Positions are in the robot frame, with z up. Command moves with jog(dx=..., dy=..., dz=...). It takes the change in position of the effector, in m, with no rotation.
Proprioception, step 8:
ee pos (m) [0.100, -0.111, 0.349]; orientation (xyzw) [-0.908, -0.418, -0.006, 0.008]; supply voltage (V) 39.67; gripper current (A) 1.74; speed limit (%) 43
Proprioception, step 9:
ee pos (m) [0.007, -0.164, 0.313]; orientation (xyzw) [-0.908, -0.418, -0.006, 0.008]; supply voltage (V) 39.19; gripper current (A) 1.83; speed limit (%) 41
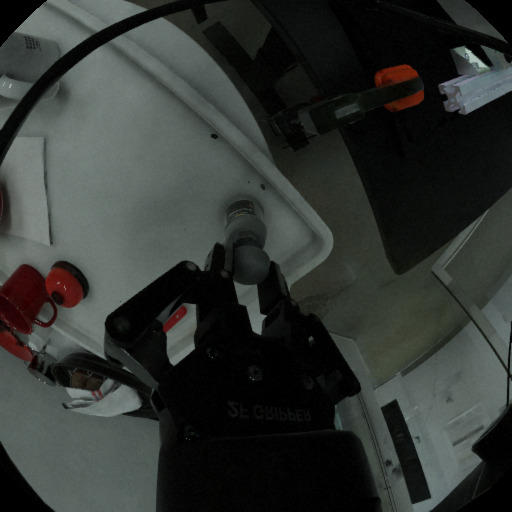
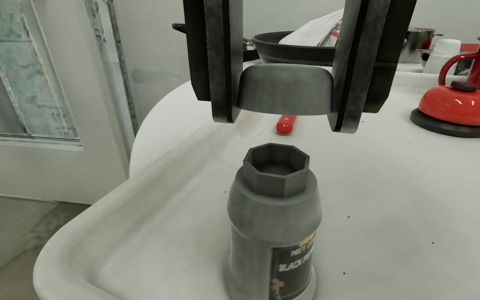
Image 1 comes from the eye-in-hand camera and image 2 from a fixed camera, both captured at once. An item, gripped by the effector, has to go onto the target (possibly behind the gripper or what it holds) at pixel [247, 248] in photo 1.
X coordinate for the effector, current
0.007 m
